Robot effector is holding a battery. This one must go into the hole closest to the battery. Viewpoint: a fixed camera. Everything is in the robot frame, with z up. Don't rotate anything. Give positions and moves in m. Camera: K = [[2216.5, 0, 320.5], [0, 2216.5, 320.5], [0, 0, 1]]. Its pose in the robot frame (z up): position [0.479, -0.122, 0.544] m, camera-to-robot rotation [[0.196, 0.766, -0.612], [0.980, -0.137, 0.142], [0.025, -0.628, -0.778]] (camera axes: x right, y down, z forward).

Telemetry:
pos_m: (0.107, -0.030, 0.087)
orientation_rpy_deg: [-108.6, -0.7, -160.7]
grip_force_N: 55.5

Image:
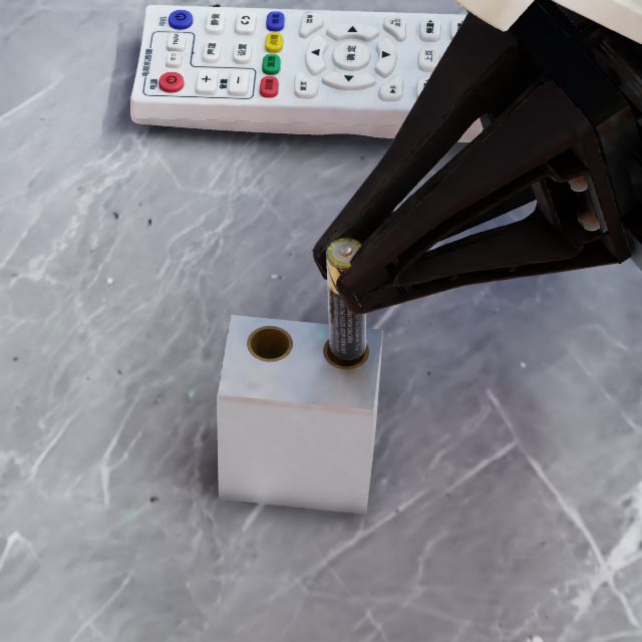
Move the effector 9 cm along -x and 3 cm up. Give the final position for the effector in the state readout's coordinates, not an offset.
(0.017, -0.030, 0.117)
